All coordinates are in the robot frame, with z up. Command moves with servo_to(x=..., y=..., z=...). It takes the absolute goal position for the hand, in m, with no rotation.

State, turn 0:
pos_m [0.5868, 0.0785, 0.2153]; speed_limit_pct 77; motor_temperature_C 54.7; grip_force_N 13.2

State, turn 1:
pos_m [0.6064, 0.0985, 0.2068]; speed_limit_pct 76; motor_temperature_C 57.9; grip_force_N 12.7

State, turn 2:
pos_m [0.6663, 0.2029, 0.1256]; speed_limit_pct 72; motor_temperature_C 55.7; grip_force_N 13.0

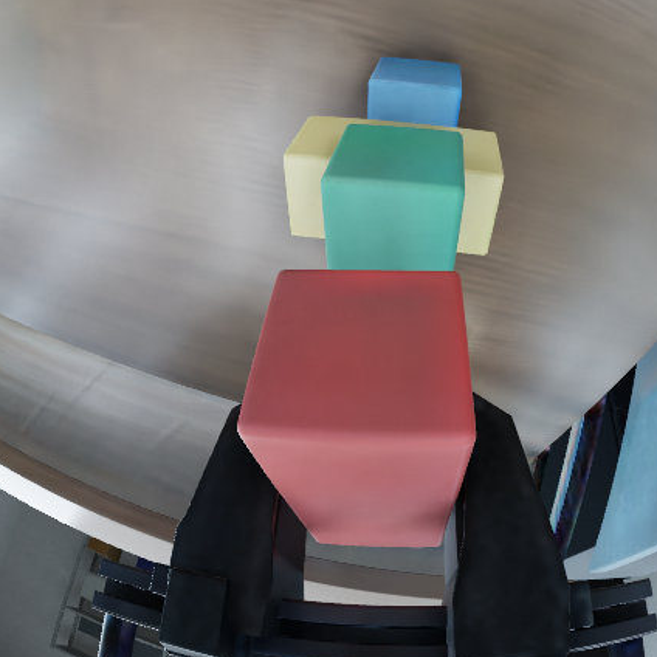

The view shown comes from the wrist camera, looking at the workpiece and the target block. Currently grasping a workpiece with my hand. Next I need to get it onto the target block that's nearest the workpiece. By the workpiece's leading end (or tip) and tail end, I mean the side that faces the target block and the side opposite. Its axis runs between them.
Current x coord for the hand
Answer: 0.6663
